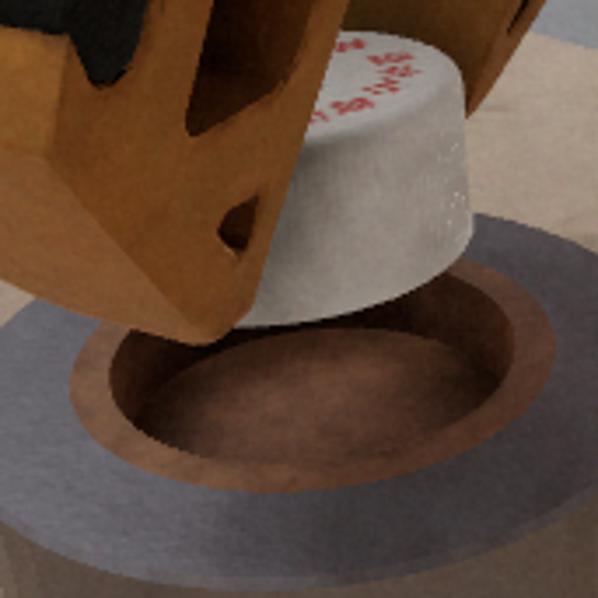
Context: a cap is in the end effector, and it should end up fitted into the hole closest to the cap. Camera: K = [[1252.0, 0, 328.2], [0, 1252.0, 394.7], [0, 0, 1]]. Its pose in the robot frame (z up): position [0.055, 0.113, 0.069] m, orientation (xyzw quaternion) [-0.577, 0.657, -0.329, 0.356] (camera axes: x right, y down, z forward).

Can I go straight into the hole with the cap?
Yes. It's lined up and straight, so slide it straight in.
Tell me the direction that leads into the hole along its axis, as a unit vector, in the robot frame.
[0.00, 0.00, -1.00]
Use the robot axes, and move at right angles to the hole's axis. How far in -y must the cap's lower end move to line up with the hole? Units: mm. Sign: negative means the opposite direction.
1.1
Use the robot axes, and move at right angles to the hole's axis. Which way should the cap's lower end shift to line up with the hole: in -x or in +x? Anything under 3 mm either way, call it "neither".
neither
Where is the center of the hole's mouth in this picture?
(310, 347)
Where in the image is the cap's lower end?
(284, 238)
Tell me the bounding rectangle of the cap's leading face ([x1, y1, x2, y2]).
[97, 168, 473, 327]
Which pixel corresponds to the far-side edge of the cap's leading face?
(278, 172)
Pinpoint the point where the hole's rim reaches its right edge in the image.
(511, 324)
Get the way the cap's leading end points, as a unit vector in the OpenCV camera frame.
[0.11, 0.85, 0.51]
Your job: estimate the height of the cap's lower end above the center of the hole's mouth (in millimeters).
9.7
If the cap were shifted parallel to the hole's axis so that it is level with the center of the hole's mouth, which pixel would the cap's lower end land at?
(296, 342)
